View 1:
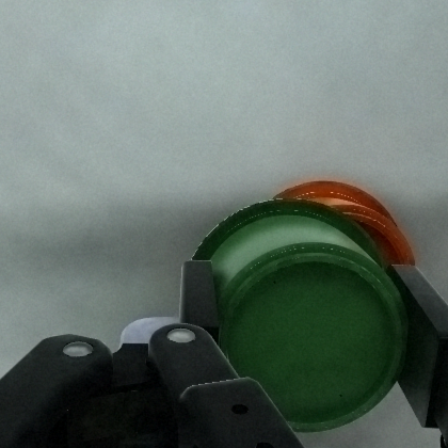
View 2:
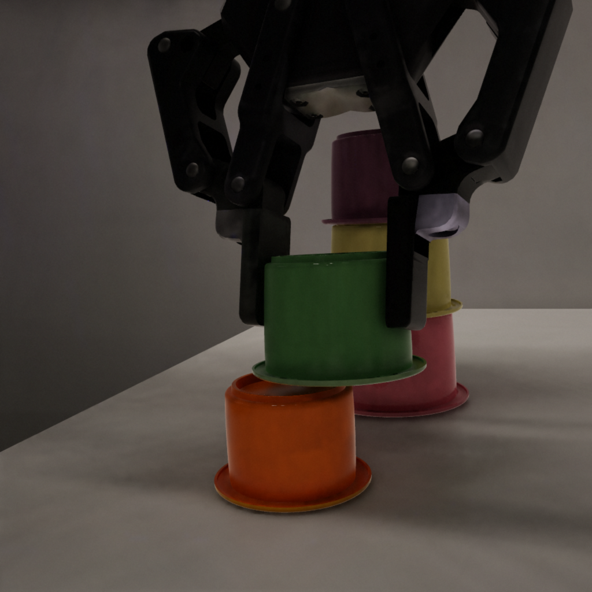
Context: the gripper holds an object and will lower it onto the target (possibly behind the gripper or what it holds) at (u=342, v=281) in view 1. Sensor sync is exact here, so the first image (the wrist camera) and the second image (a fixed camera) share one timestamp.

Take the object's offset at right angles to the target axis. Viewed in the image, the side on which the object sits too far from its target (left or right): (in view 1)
Left

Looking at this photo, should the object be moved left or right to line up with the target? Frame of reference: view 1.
It should be moved right.

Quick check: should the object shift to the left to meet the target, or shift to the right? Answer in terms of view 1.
It should shift to the right.

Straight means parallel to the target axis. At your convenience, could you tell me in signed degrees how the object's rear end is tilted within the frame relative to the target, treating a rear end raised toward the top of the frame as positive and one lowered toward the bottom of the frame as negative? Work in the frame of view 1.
-3°

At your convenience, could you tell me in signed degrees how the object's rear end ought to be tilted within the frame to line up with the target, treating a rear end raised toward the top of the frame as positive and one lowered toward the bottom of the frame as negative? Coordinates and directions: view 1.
+3°

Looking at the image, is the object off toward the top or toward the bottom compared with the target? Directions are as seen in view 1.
It's off toward the bottom of the image.

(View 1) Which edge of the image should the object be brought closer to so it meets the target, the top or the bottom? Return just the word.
top

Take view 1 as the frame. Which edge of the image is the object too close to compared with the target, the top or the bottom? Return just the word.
bottom
